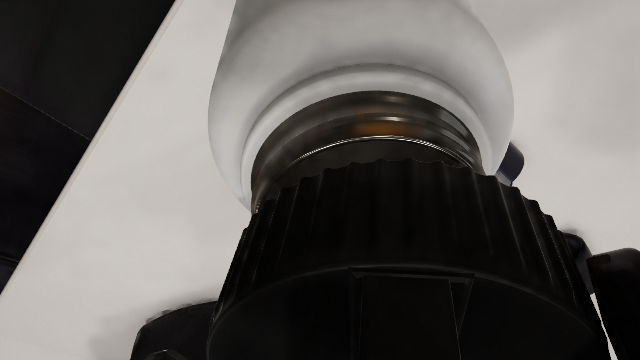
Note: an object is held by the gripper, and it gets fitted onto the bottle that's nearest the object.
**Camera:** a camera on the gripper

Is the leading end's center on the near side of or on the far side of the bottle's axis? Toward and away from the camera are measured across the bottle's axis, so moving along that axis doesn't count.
near side

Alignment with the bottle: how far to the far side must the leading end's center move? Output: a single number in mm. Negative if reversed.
+2.5

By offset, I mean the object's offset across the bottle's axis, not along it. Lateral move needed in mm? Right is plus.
-3.7 mm

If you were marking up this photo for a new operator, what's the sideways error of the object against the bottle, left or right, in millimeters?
Right, 3.7 mm

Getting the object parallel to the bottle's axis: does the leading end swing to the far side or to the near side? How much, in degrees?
near side, 3°

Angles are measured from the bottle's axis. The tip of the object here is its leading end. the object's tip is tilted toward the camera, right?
no

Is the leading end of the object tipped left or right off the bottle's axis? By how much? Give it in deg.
right, 7°
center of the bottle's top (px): [370, 228]
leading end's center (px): [395, 282]
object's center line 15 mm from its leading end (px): [396, 346]
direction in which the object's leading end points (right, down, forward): [0.10, -0.65, 0.75]
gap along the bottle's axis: 17.8 mm
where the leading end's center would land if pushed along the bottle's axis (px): [384, 219]
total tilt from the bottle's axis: 7°
